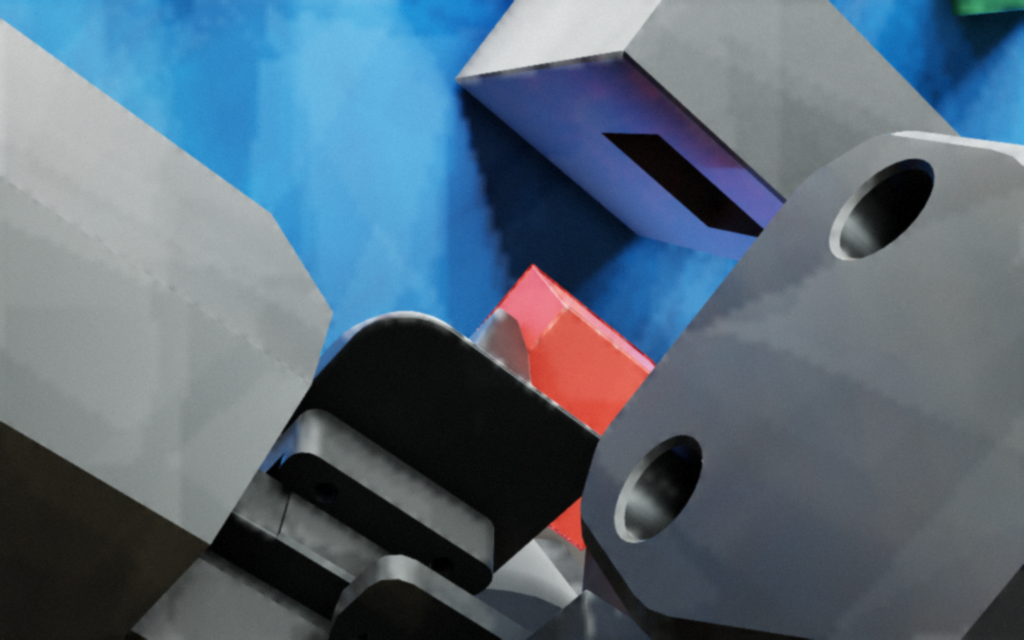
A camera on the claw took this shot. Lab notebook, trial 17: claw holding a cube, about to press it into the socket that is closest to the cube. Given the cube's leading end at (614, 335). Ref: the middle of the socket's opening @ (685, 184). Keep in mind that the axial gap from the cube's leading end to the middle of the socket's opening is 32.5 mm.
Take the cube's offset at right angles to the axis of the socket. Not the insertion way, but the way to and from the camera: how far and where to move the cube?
21.2 mm farther from the camera
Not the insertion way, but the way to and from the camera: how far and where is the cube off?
21.2 mm too close to the camera
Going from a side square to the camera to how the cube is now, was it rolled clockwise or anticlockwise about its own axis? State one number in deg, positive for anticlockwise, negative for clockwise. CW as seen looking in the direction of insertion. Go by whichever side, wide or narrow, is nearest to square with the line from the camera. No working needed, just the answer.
-23.0
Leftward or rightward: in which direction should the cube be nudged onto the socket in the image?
Leftward
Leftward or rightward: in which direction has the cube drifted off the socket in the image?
Rightward
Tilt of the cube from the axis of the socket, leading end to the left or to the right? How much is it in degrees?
3.5 degrees right
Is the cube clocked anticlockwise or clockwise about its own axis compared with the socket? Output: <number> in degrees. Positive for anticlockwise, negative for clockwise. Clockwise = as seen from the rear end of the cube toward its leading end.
+0.6
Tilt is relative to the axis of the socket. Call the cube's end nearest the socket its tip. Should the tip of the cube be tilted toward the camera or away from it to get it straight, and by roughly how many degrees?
Away from the camera, 7.5°
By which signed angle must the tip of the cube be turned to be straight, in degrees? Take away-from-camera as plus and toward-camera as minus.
+7.5°
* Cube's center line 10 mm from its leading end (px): (575, 380)
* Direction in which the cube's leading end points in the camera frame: [0.64, -0.76, -0.11]
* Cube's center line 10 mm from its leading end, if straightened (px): (578, 382)
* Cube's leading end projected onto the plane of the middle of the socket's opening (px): (729, 182)
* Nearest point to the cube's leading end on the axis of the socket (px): (582, 321)
